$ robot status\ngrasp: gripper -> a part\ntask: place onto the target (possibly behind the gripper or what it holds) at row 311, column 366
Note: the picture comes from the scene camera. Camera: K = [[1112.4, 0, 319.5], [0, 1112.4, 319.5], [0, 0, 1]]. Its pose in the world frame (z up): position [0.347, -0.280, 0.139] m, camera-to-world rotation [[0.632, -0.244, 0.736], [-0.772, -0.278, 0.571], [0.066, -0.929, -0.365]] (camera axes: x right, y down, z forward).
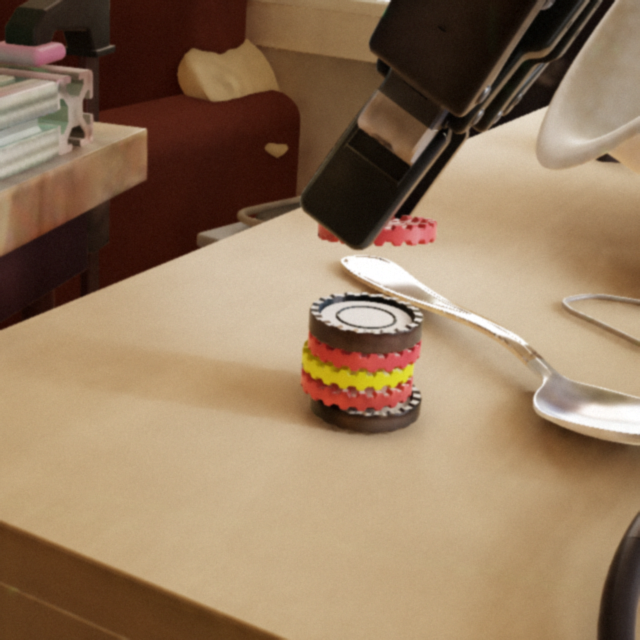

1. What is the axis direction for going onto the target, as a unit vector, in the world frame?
[0.00, 0.00, -1.00]

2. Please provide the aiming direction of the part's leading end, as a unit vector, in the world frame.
[-0.11, -0.15, -0.98]

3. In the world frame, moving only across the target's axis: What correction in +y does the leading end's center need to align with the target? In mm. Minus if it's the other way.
1.8

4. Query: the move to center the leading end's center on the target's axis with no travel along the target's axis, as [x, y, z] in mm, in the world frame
[0.6, 1.8, 0.0]

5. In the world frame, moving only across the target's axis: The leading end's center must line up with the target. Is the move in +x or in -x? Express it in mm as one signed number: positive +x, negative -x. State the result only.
0.6

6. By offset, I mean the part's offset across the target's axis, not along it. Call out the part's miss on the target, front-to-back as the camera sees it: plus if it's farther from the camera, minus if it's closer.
-1.5 mm

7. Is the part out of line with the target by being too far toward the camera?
Yes

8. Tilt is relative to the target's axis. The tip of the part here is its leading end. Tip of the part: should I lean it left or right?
Left.

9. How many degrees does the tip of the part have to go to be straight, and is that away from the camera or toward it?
10°, away from the camera

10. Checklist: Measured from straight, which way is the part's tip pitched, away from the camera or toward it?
The tip is pitched 10° toward the camera.

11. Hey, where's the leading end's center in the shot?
[376, 238]

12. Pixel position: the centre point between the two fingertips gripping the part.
[345, 221]

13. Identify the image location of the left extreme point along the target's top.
[309, 306]

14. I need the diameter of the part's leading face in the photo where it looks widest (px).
118 px

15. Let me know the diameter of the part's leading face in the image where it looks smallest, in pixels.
14 px

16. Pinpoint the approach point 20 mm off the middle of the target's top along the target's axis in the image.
[372, 242]

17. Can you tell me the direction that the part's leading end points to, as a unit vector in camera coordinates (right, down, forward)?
[-0.02, 0.98, 0.19]

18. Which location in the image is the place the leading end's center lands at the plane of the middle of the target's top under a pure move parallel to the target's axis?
[370, 313]

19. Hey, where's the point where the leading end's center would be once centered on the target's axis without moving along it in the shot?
[373, 236]
